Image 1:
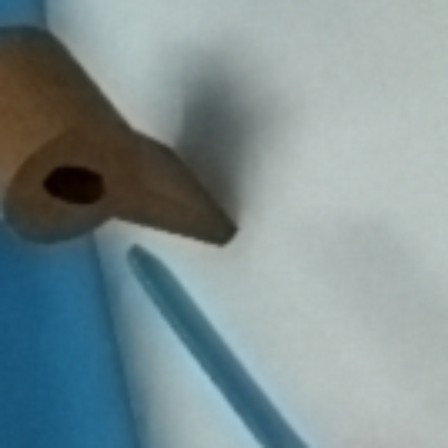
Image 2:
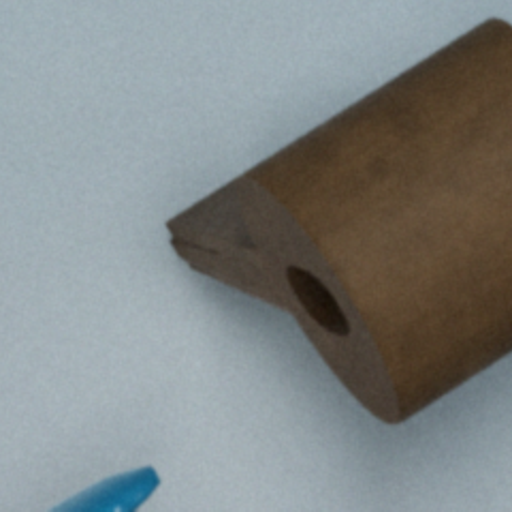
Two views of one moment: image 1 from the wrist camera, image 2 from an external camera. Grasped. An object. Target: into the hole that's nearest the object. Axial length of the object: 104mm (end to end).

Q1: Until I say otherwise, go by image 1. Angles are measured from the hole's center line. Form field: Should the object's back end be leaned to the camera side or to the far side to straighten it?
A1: The back end should be leaned 5° to the camera side.

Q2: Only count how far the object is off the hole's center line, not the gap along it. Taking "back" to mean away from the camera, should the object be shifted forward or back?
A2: back

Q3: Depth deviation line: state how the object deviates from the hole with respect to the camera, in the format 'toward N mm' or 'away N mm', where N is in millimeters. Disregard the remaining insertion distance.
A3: toward 8.2 mm
